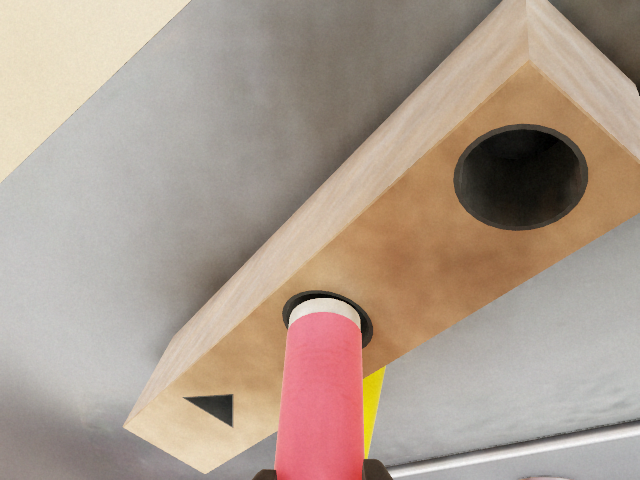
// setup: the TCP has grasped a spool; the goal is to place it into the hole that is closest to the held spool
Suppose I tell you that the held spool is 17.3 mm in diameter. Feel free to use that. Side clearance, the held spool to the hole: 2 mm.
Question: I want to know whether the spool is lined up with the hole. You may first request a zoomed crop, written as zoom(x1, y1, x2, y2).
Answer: zoom(130, 110, 500, 480)
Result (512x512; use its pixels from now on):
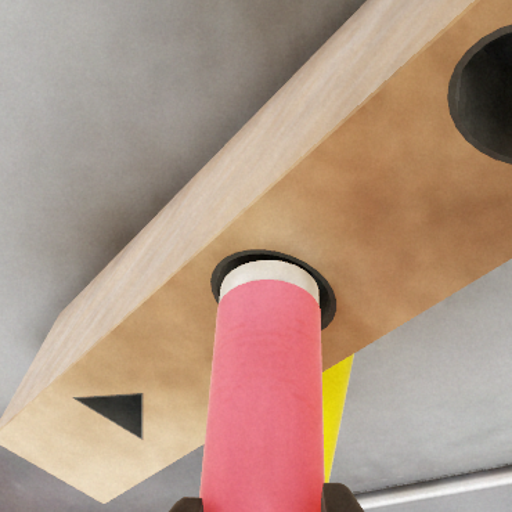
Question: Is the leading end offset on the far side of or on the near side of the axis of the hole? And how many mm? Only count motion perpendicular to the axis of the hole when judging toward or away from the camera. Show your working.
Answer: Leading end at (269, 291), hole at (272, 296)
Gap along the axis ≈ 4.5 mm
Pushed straight in, it lands at (275, 272)
Its miss has a component of 23.1 px to the near side
Scale that way ≈ 3.65 px/mm
Offset = 23.1 / 3.65 = 6.3 mm
Answer: 6.3 mm to the near side
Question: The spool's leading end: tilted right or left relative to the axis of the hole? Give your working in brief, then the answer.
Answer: Leading end at (269, 291)
30 mm back along its center line: (264, 449)
If it were straight, that would be at (221, 443)
The difference has a component of 42.8 px right
At about 6.9 px/mm, that's 42.8 / 6.9 = 6.2 mm
Its rear end leans asin(6.2 / 30) = 12° that way, so its leading end points left
Answer: left
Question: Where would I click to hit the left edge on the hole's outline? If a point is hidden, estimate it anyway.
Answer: (216, 278)
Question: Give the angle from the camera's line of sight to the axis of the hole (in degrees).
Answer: 50
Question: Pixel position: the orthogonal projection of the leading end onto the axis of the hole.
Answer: (266, 314)
